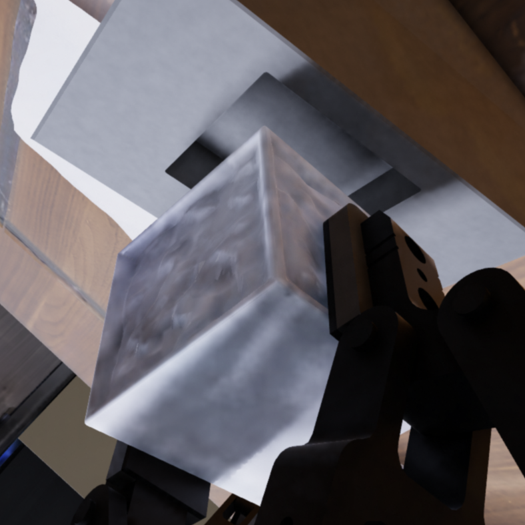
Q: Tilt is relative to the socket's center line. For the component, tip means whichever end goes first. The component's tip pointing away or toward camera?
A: away
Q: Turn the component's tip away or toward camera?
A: toward
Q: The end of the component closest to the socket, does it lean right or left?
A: It leans left.
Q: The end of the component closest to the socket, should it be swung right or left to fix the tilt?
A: It should be swung right.
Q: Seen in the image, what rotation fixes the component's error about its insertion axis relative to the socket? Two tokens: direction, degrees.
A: anticlockwise 9
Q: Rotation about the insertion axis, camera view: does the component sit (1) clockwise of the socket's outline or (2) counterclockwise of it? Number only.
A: 1
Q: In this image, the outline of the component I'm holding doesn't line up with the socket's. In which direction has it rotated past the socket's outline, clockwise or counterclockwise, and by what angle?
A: Clockwise, 9°.
